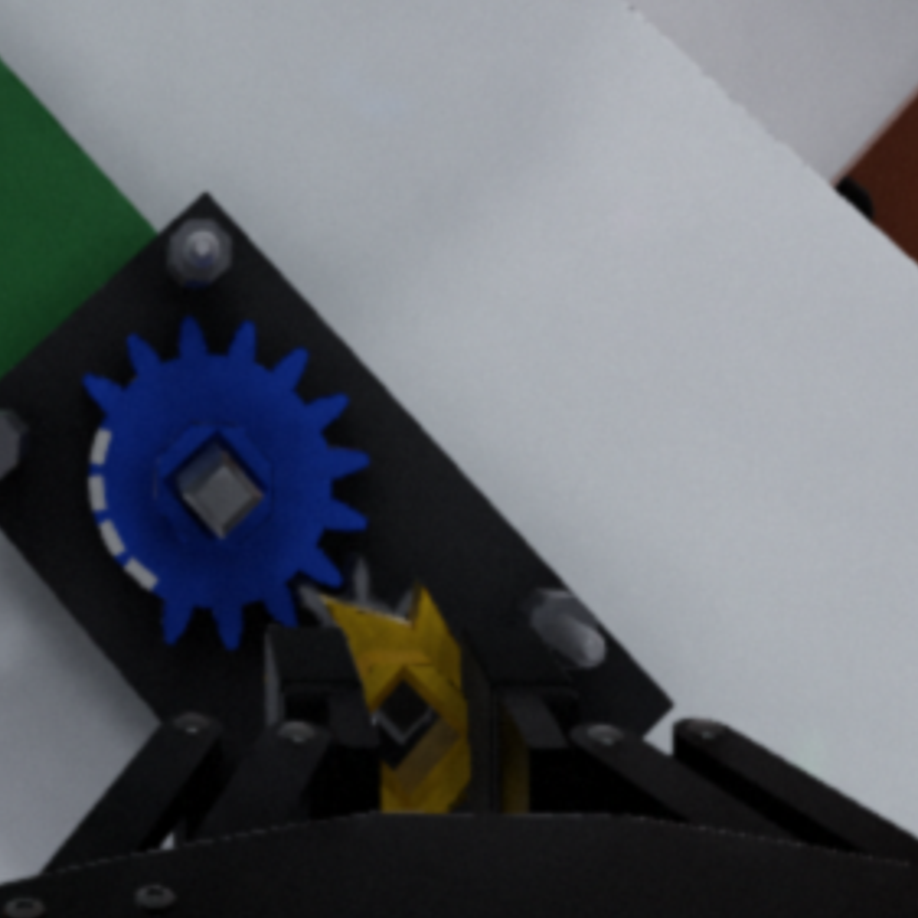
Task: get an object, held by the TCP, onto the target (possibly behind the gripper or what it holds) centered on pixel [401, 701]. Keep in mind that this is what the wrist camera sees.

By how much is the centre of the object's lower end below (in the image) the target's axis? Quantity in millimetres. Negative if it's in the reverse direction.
-0.4
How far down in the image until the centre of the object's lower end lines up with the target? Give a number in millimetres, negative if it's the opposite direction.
0.4
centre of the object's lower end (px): (389, 713)
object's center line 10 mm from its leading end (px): (402, 731)
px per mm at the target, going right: 7.9
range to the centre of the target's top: 23.2 cm
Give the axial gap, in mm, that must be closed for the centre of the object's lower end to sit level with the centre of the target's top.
Hard to tell when looking along the axis: probably 6 to 30 mm. A look from the side would help.
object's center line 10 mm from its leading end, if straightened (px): (402, 731)
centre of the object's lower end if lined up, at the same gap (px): (414, 717)
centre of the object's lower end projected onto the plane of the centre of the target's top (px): (377, 697)
